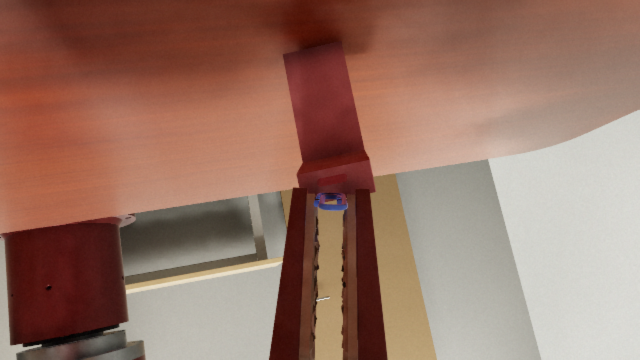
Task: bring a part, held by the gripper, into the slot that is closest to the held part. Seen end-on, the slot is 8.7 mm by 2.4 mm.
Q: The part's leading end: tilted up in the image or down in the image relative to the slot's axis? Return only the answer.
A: Down

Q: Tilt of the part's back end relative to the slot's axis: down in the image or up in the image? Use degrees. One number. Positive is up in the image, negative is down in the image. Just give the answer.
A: 6

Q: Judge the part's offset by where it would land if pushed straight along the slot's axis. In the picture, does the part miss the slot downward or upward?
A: It misses downward in the picture.

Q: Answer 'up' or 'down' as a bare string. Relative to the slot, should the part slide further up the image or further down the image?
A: up

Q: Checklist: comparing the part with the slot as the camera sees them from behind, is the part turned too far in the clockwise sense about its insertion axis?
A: Yes

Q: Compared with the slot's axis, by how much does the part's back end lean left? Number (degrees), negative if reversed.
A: 0
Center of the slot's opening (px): [332, 180]
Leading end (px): [331, 194]
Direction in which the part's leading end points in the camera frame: [0.03, -0.07, 1.00]
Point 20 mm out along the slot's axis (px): [331, 194]

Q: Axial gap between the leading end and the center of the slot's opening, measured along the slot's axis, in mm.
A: Unclear from nearly end-on: roughly 0 to 5 mm. A side view would settle it.
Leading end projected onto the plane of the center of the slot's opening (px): [331, 192]
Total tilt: 6 deg
